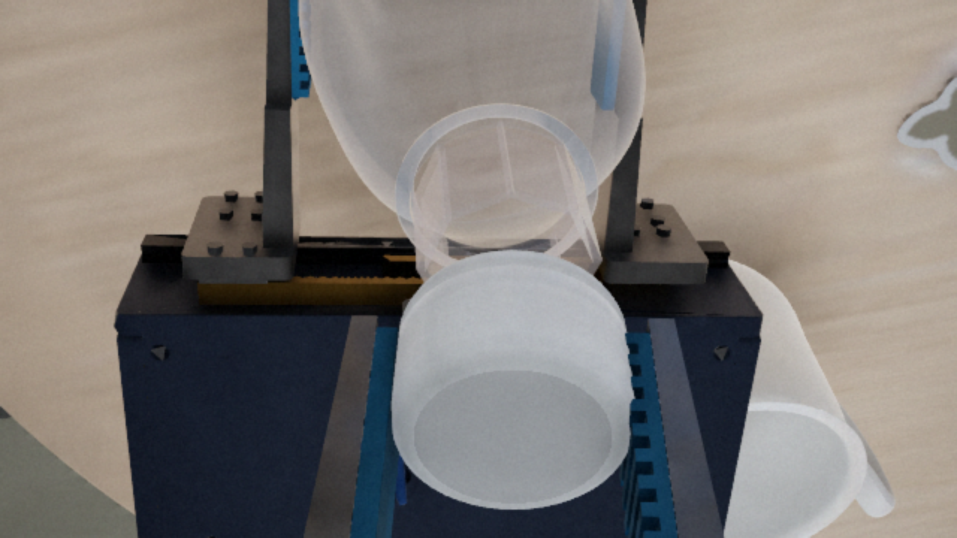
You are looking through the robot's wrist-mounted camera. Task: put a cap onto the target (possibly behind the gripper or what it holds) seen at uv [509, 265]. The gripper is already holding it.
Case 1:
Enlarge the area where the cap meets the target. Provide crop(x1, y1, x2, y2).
crop(330, 100, 740, 510)
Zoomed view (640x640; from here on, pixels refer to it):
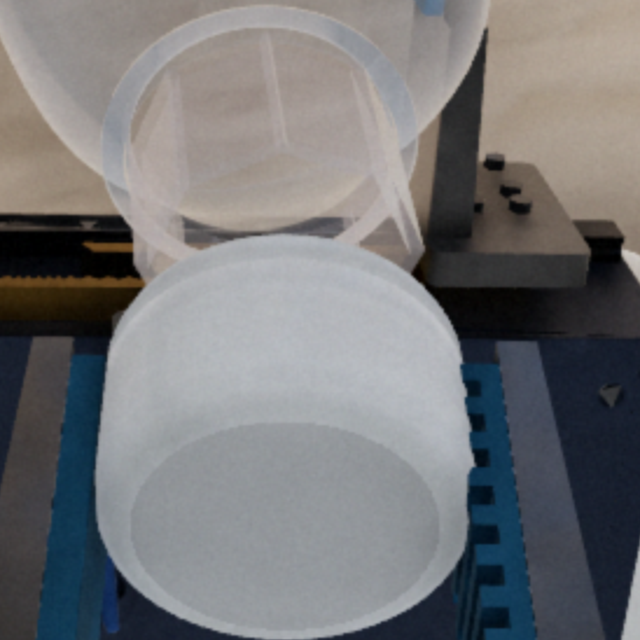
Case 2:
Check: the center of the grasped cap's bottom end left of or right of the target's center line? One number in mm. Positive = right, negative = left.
-0.9
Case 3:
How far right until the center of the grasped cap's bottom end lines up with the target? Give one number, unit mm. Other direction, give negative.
0.9
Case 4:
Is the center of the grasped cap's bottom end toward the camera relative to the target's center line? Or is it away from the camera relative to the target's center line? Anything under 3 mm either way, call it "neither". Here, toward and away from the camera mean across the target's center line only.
Away
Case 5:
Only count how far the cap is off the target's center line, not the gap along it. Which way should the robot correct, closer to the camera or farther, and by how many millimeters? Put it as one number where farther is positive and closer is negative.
-5.8 mm
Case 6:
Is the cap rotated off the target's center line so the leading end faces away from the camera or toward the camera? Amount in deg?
Away, 2°
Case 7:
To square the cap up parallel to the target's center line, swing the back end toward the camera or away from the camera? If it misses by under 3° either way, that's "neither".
neither
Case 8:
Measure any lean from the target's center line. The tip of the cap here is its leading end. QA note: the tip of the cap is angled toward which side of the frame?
Right
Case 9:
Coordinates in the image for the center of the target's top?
(279, 258)
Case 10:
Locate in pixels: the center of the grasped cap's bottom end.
(284, 356)
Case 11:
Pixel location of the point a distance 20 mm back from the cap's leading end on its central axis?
(284, 516)
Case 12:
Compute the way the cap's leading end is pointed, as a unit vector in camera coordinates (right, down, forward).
[0.02, -0.63, 0.77]
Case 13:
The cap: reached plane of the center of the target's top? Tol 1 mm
No
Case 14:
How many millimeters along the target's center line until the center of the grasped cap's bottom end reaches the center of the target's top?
7.4 mm
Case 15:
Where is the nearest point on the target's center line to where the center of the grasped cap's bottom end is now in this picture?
(287, 310)
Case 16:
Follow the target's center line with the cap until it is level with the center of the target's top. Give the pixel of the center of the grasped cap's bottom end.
(276, 304)
